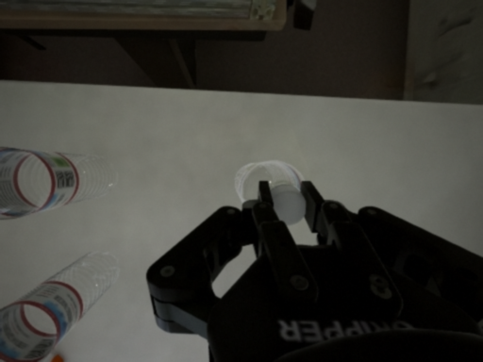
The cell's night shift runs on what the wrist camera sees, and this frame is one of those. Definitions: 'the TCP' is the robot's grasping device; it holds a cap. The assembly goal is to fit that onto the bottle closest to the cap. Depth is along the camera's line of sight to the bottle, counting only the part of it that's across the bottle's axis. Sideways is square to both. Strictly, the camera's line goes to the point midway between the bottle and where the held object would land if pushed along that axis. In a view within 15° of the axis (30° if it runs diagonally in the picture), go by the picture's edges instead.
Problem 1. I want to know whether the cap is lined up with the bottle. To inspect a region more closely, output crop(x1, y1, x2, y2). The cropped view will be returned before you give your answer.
crop(220, 160, 320, 260)
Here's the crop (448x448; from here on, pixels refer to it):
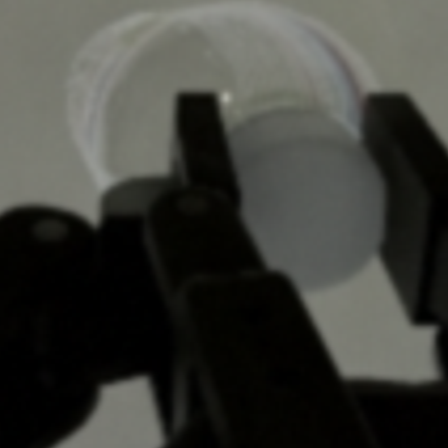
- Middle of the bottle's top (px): (283, 169)
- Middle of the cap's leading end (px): (287, 184)
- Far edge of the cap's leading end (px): (356, 221)
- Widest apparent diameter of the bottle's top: 162 px
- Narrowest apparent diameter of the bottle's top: 156 px
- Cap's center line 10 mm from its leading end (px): (298, 207)
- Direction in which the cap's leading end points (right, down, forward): [0.01, -0.29, 0.96]
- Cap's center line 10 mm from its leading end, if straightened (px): (304, 193)
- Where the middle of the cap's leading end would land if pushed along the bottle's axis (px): (268, 173)
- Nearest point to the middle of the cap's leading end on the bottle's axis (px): (302, 179)
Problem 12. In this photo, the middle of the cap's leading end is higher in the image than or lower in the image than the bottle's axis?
Lower
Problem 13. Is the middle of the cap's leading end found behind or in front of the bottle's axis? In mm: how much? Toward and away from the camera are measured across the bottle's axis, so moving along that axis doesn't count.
In front, 2 mm
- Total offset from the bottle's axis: 3 mm
